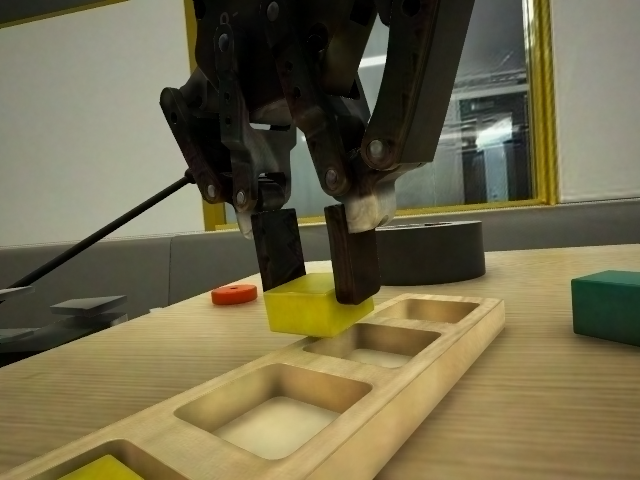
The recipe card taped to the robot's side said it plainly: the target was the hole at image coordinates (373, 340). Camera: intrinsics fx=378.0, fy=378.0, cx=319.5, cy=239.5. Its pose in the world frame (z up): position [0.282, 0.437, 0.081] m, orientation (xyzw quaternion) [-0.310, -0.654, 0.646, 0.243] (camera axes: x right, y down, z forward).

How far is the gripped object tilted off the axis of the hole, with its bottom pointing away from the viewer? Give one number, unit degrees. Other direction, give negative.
4
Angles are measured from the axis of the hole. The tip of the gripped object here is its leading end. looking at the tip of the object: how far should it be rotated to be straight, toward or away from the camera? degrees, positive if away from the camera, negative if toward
-4°
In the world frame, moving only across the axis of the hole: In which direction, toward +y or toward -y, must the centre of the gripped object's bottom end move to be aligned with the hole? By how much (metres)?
+y, 0.023 m
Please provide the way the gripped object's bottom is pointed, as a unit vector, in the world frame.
[-0.11, 0.03, -0.99]
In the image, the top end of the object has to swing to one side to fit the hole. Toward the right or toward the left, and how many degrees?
Toward the right, 5°
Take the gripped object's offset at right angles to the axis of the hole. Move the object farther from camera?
No
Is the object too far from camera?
Yes
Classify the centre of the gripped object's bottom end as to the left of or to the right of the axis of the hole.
left
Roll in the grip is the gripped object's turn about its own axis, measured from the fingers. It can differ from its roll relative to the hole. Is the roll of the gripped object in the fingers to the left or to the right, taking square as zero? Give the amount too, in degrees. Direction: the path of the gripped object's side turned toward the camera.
0 degrees
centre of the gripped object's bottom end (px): x=323, y=321
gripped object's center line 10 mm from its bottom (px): x=319, y=297
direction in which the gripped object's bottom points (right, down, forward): [0.17, 0.98, 0.11]
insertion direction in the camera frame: [0.08, 1.00, 0.05]
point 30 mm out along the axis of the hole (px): x=367, y=259
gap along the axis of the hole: 0.005 m
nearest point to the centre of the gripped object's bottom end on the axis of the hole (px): x=372, y=327
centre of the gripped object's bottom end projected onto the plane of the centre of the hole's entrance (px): x=324, y=333
